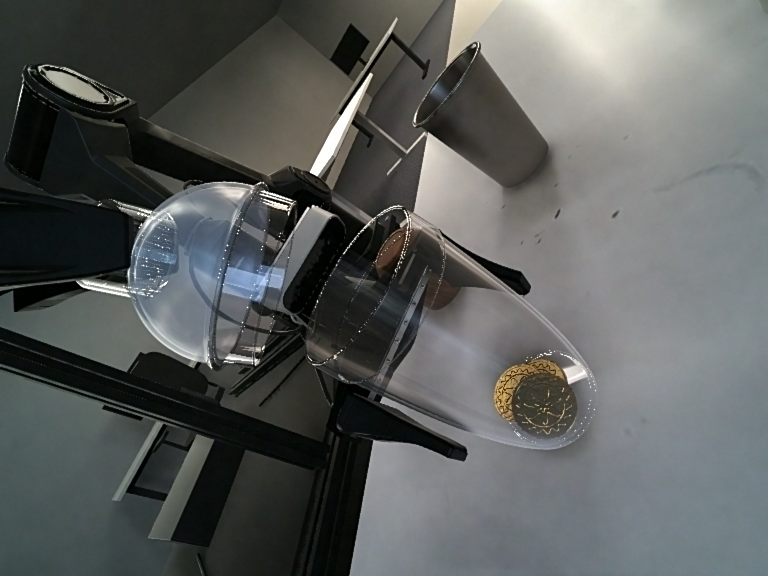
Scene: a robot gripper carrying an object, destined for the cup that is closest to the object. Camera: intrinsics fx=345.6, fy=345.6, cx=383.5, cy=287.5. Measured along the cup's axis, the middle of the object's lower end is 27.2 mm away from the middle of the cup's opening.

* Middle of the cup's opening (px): (351, 281)
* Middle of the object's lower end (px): (277, 284)
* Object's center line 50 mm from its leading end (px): (163, 258)
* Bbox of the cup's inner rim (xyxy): [305, 209, 407, 361]
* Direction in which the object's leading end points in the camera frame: [0.95, 0.23, 0.21]
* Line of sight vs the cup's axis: 72.2°
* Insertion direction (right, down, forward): [0.79, 0.48, 0.39]
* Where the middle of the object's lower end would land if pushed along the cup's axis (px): (326, 310)

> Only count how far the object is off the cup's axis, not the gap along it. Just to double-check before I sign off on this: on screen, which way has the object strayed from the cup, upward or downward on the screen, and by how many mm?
Downward, 18.5 mm

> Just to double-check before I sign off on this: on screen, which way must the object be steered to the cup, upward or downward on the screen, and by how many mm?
Upward, 18.5 mm

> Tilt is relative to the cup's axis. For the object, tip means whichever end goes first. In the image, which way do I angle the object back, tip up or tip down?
Tip down

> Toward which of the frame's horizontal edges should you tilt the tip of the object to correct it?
Toward the bottom edge

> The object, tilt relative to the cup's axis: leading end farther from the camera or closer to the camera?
Closer

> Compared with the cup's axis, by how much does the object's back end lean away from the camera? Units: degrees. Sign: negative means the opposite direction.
+11.7

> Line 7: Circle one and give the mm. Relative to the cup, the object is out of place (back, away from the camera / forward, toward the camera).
Back, away from the camera, 11.4 mm

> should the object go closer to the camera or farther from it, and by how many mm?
closer to the camera, 11.4 mm
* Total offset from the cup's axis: 21.7 mm
